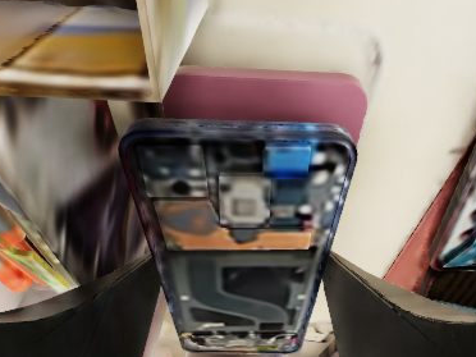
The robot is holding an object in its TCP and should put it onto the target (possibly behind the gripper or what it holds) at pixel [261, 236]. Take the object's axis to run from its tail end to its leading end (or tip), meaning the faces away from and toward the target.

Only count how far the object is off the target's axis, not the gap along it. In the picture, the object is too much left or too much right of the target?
Too much left
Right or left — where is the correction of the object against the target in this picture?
Right
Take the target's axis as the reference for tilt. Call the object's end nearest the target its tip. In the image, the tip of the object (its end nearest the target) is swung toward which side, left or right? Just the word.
left
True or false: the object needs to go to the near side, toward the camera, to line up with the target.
True
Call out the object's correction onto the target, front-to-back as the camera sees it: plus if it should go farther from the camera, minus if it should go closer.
-7.8 mm
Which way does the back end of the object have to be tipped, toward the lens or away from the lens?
Away from the lens
